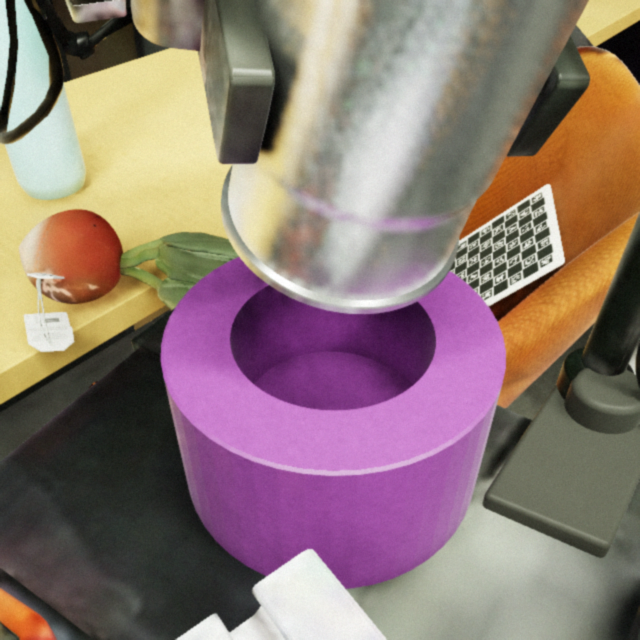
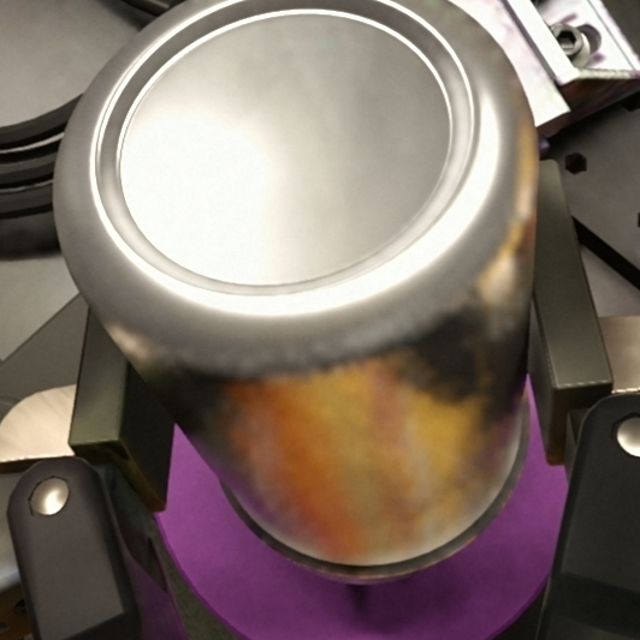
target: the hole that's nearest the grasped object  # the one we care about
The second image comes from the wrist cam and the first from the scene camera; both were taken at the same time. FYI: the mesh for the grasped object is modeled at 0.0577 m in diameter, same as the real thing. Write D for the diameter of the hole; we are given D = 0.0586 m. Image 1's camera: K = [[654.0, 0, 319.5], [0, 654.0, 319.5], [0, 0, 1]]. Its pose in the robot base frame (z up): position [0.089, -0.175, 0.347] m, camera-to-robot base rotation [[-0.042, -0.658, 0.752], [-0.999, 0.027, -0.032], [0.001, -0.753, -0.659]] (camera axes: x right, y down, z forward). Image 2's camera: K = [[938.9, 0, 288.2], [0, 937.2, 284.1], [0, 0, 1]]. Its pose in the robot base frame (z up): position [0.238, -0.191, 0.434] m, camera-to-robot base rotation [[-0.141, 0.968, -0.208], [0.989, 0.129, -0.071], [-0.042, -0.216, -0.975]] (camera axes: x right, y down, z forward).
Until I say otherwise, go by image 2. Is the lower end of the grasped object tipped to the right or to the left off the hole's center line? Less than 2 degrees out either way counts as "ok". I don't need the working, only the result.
Right

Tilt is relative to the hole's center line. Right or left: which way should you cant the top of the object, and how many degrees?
Right, 8 degrees

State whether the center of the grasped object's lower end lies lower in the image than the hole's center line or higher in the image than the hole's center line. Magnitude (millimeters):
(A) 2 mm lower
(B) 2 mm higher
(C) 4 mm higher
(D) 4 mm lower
C

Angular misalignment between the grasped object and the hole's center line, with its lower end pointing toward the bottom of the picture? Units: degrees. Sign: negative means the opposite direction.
+16

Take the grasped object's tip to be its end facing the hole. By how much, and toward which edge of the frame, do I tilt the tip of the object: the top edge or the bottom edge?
16° toward the top edge
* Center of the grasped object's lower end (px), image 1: (341, 214)
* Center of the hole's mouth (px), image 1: (332, 332)
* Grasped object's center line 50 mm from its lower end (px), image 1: (402, 22)
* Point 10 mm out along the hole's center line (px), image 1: (333, 305)
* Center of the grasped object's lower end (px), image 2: (365, 414)
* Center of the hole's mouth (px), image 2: (362, 447)
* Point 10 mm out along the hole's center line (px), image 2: (364, 445)
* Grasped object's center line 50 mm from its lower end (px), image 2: (325, 283)
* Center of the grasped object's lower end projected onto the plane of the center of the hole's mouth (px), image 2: (358, 429)
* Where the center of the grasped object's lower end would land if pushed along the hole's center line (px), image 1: (338, 341)
